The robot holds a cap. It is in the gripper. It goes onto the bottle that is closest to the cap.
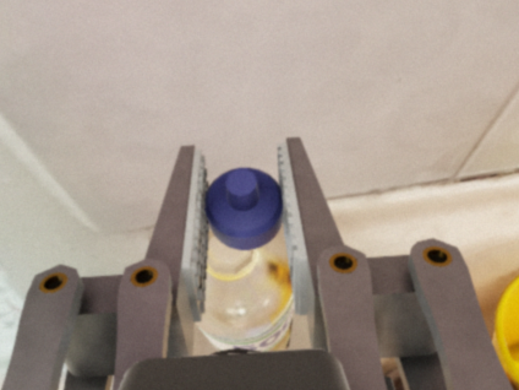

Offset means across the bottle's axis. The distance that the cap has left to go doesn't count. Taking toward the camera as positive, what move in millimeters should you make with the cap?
1 mm

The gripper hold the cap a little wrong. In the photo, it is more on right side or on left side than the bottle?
Right side
